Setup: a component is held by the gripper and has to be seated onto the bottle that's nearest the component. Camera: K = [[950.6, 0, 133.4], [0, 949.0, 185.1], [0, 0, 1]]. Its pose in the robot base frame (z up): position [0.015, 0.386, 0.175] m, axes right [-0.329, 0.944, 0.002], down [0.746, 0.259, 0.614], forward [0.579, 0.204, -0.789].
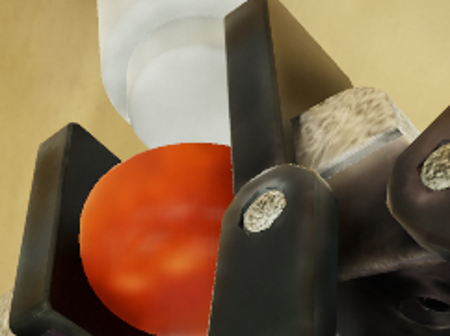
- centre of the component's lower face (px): [194, 225]
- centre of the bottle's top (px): [197, 108]
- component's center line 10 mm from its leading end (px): [195, 283]
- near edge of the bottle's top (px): [192, 46]
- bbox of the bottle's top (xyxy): [126, 46, 268, 165]
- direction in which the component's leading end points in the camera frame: [0.03, -0.69, 0.73]
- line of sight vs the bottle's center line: 33 degrees
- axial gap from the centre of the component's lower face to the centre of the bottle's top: 29.0 mm
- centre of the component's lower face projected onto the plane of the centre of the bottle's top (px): [184, 104]
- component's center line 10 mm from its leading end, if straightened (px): [198, 278]
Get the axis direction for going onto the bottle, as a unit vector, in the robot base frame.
[0.00, 0.00, -1.00]
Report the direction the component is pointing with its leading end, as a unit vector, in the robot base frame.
[-0.10, 0.00, -0.99]
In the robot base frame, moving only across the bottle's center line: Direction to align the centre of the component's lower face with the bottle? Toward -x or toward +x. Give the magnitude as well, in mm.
+x, 0.1 mm
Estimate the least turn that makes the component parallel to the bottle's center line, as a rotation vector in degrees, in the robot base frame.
[0, -6, 0]
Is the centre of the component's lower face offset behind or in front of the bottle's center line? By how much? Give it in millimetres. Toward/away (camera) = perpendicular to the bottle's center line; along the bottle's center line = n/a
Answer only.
in front, 1.0 mm
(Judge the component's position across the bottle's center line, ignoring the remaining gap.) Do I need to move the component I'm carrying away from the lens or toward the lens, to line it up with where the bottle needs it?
I need to move it away from the lens.
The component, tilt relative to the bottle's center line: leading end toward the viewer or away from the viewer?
toward
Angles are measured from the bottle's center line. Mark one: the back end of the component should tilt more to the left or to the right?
right
